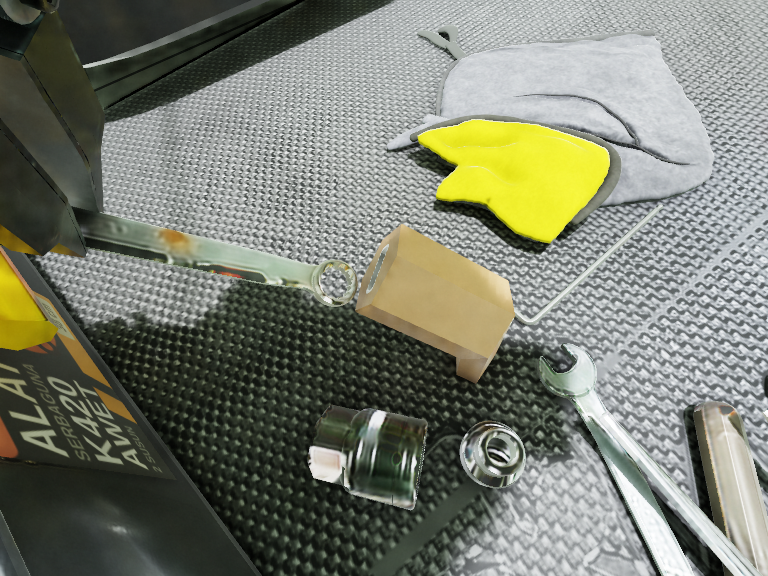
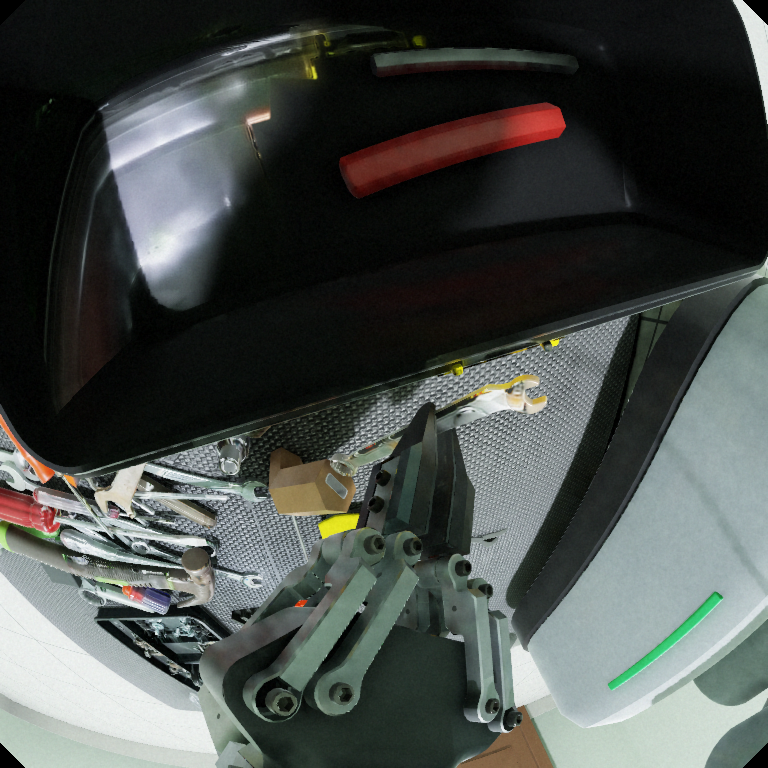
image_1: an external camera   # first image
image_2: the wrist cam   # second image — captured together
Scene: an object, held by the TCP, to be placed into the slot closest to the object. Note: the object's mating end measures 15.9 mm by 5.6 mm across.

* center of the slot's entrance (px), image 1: [377, 268]
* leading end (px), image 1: [355, 288]
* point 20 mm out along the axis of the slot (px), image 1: [323, 242]
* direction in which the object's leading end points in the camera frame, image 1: [0.88, 0.23, 0.42]
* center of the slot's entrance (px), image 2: [336, 486]
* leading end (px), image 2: [336, 467]
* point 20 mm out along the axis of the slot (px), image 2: [362, 481]
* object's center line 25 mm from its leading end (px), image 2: [361, 458]
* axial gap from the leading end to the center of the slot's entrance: 2.8 mm
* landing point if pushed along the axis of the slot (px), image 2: [333, 468]
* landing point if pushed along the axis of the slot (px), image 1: [363, 291]

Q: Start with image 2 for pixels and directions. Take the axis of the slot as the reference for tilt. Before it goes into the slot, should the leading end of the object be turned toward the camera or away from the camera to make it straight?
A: toward

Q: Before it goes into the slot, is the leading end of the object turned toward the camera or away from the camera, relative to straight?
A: away

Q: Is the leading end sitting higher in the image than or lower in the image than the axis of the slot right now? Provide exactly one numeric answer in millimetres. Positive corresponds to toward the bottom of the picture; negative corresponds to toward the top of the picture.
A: -10.3

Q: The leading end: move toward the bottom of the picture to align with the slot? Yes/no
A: yes

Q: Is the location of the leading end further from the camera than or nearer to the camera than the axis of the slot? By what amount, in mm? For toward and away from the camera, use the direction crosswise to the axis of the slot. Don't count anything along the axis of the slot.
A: 0.0 mm

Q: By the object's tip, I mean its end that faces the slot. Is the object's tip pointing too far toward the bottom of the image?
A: Yes

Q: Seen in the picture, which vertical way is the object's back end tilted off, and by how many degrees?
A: Up, 5°

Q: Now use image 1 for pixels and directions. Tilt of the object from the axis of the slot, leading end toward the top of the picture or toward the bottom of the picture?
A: up

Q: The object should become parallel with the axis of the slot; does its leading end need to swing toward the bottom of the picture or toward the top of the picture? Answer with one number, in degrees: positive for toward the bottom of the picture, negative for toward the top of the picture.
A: 10
